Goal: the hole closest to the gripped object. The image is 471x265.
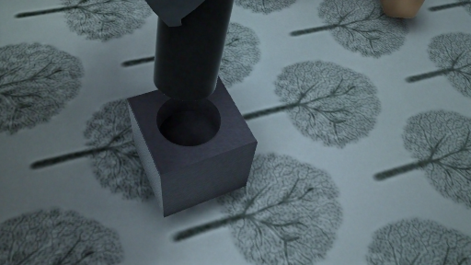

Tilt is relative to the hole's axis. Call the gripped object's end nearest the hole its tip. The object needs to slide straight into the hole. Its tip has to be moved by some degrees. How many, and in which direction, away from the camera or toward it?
11 degrees, away from the camera.
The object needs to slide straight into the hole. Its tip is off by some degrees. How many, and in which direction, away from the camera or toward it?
11 degrees, toward the camera.
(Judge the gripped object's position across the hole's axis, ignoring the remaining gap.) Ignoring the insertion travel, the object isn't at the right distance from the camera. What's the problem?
It's too far from the camera.
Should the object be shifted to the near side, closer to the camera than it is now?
Yes
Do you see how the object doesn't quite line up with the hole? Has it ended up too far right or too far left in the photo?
It's ended up too far left.
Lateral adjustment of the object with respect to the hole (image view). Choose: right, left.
Right
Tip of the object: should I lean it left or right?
Right.
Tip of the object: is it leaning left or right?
Left.
